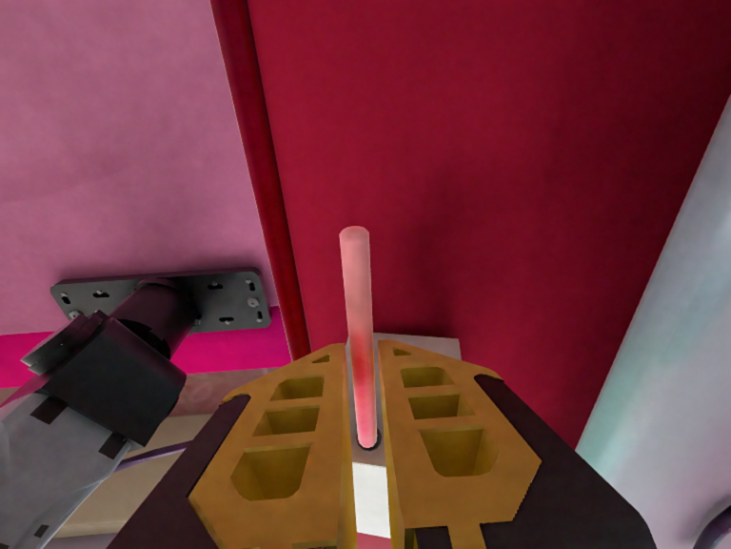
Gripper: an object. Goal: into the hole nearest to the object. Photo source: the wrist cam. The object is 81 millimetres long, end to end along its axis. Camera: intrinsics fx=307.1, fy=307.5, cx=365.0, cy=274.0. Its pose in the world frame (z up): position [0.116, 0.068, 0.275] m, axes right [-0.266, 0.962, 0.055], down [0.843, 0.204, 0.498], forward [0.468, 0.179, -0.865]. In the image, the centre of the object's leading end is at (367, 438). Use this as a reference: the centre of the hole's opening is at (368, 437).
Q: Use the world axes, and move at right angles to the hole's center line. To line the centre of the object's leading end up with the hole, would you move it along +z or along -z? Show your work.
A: Move right ≈ 0.5 mm, along [-0.32, 0.95, -0.01]
Move to the far side ≈ 2.9 mm, along [0.00, -0.01, -1.00]
z: 0.5 × -0.01 + 2.9 × -1.0 = -2.9 mm
Final answer: -z
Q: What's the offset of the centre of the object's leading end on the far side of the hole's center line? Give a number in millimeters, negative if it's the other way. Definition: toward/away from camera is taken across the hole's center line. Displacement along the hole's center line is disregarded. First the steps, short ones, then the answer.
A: Leading end at (367, 438), hole at (368, 437)
Gap along the axis ≈ 4.1 mm
Pushed straight in, it lands at (368, 444)
Its miss has a component of 7.5 px to the near side
Scale that way ≈ 2.57 px/mm
Offset = 7.5 / 2.57 = 2.9 mm
Final answer: -2.9
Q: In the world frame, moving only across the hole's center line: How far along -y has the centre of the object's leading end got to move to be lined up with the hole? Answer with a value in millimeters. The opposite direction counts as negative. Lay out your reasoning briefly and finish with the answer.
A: Move right ≈ 0.5 mm, along [-0.32, 0.95, -0.01]
Move to the far side ≈ 2.9 mm, along [0.00, -0.01, -1.00]
y: 0.5 × 0.95 + 2.9 × -0.01 = 0.4 mm
Final answer: -0.4
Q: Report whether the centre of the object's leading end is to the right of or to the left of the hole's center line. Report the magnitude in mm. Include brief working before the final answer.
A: Leading end at (367, 438), hole at (368, 437)
Gap along the axis ≈ 4.1 mm
Pushed straight in, it lands at (368, 444)
Its miss has a component of 1.4 px left
Scale that way ≈ 2.65 px/mm
Offset = 1.4 / 2.65 = 0.5 mm
Final answer: 0.5 mm left
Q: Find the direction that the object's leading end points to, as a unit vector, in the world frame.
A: [0.95, 0.31, 0.00]
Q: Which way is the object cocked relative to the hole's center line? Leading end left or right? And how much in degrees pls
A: 0°
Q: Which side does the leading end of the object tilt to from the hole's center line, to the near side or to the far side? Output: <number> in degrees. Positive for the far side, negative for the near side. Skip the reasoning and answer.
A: 0
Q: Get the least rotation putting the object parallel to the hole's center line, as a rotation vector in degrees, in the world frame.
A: [0, 0, 0]
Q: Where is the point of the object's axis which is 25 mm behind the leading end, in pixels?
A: (364, 392)
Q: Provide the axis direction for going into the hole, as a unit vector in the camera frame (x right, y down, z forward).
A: [0.05, 0.86, 0.50]
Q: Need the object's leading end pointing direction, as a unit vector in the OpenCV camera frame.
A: [0.04, 0.86, 0.50]
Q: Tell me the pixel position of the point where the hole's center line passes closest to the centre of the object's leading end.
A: (368, 430)
